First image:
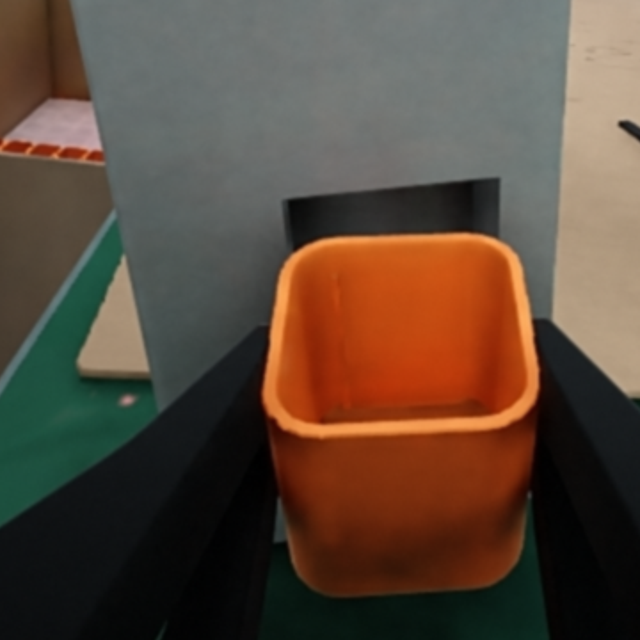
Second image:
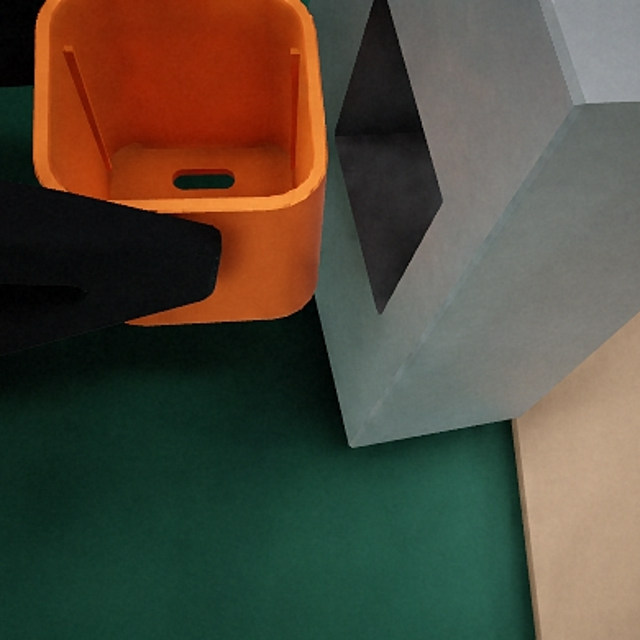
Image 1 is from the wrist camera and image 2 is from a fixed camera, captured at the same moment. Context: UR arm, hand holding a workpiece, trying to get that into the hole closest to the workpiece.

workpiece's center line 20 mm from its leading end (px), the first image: [405, 436]
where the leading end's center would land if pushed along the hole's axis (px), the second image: [379, 162]
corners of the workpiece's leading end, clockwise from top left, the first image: [306, 236], [494, 230], [486, 394], [324, 402]
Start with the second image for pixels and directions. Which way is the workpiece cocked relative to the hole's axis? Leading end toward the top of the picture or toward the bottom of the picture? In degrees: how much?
3° down
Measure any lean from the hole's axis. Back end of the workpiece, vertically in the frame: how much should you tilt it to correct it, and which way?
3°, down
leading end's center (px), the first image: [404, 322]
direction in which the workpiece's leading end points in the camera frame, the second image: [0.97, -0.06, 0.25]
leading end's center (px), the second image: [318, 166]
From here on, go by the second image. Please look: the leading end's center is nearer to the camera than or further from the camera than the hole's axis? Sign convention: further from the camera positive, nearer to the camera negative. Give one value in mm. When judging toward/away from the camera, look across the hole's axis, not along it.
0.2
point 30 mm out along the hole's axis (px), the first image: [427, 428]
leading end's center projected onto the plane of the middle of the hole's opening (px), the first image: [396, 286]
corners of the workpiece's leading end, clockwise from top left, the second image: [315, 1], [333, 185], [320, 304], [307, 152]
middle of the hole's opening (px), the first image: [397, 285]
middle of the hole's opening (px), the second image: [379, 162]
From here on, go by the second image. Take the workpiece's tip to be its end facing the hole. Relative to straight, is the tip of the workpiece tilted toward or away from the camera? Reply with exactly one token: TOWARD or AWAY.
TOWARD
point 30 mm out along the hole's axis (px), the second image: [155, 176]
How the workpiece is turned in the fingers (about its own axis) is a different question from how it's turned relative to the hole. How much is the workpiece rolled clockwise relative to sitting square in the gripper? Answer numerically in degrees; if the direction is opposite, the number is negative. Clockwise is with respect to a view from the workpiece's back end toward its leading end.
0
